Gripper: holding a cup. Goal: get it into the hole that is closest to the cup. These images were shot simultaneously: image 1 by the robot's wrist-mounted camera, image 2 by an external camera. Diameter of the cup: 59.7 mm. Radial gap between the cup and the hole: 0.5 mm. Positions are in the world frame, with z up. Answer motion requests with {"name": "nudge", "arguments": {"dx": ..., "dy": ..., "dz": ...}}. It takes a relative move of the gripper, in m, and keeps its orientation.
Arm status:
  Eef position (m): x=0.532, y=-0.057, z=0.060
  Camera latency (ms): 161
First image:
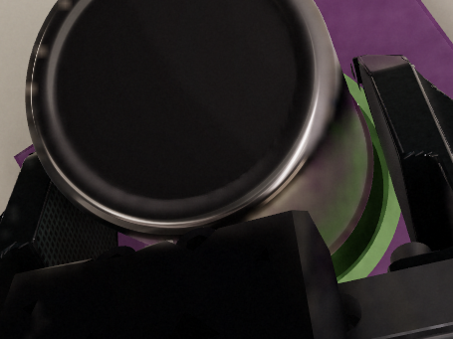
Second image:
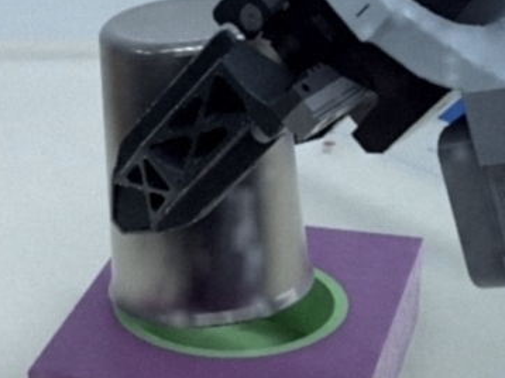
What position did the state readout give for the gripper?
x=0.532, y=-0.057, z=0.060
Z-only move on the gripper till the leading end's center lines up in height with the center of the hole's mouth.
{"name": "nudge", "arguments": {"dx": 0.000, "dy": 0.000, "dz": -0.006}}
